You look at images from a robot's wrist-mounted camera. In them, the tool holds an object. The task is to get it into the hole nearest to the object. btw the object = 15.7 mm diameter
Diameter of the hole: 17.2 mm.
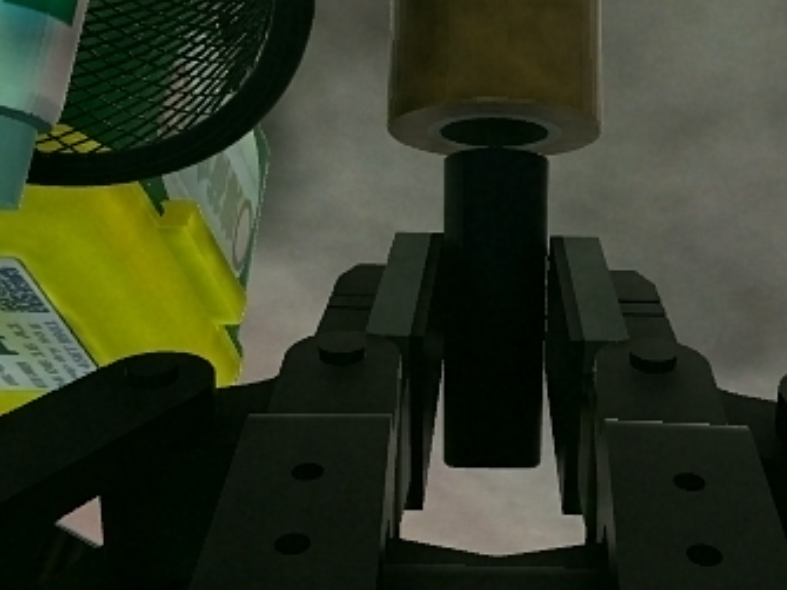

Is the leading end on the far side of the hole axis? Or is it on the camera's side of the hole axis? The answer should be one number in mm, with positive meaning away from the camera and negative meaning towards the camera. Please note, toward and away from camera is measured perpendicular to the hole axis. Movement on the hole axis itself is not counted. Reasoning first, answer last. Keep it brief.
Leading end at (496, 160), hole at (494, 133)
Gap along the axis ≈ 7.0 mm
Pushed straight in, it lands at (497, 115)
Its miss has a component of 17.4 px towards the camera
Scale that way ≈ 1.8 px/mm
Offset = 17.4 / 1.8 = 9.7 mm
Answer: -9.7

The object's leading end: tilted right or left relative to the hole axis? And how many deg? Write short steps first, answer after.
Leading end at (496, 160)
30 mm back along its center line: (493, 367)
If it were straight, that would be at (493, 367)
The difference has a component of 0.2 px left
At about 7.1 px/mm, that's 0.2 / 7.1 = 0.0 mm
Its rear end leans asin(0.0 / 30) = 0° that way
Answer: 0°

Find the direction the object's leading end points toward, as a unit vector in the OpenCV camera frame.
[0.02, -0.97, 0.26]

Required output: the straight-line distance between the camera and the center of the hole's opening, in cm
17.5 cm

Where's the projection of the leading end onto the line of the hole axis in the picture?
(493, 176)
